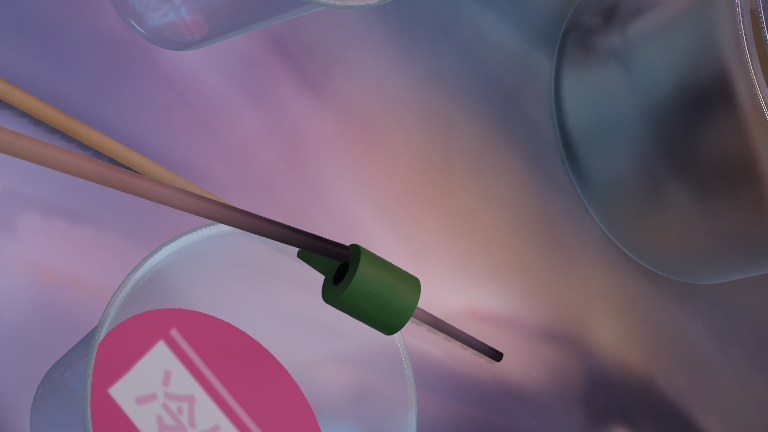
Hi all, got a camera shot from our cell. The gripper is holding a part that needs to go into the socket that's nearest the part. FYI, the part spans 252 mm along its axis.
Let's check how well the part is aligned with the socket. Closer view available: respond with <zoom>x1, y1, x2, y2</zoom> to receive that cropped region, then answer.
<zoom>250, 160, 380, 290</zoom>
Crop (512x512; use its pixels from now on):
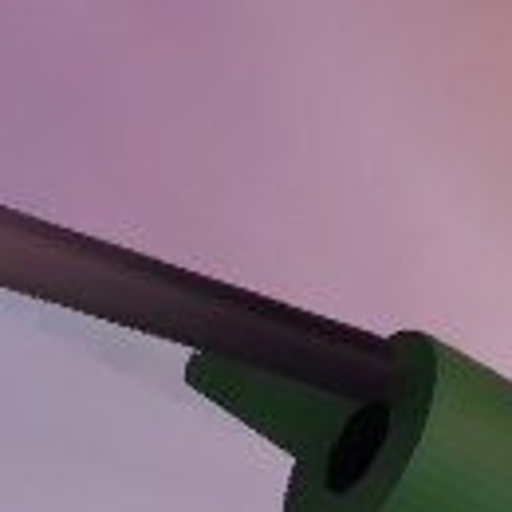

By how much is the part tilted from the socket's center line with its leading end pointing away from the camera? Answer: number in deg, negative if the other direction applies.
12

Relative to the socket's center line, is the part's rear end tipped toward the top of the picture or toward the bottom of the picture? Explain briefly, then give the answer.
Leading end at (372, 369)
20 mm back along its center line: (123, 286)
If it were straight, that would be at (118, 228)
The difference has a component of 48.8 px toward the bottom of the picture
At about 15.89 px/mm, that's 48.8 / 15.89 = 3.1 mm
Its rear end leans asin(3.1 / 20) = 9° that way, so its leading end points toward the top of the picture
Final answer: down
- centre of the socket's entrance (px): (357, 445)
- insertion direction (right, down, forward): [0.79, 0.46, 0.41]
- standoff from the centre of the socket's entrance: 1.8 mm
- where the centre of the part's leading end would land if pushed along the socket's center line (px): (394, 381)
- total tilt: 15°
